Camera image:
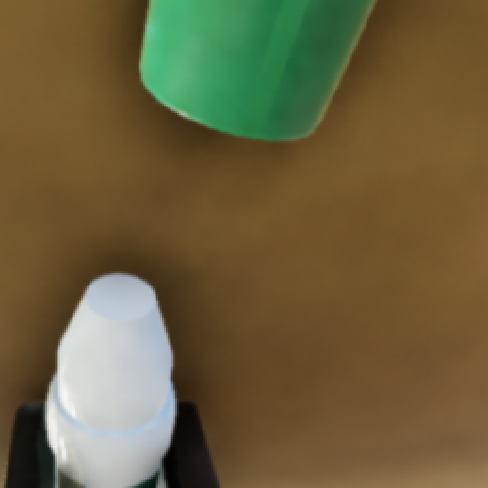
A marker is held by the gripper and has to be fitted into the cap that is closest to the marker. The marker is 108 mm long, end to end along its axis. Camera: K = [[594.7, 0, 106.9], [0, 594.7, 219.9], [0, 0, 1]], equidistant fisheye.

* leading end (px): x=120, y=296
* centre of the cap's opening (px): x=229, y=94
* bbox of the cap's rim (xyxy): [147, 59, 309, 137]
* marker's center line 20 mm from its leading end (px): x=111, y=404
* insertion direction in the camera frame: [0.18, -0.79, -0.59]
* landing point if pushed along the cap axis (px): x=180, y=75
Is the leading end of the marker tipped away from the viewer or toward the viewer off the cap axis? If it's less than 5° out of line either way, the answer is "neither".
neither
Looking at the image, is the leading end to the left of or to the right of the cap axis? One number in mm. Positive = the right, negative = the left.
-4.6
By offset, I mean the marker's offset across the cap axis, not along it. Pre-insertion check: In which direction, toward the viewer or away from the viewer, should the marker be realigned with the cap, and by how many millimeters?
Toward the viewer, 0.8 mm
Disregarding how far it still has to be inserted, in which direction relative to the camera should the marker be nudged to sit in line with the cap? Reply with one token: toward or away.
toward
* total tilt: 8°
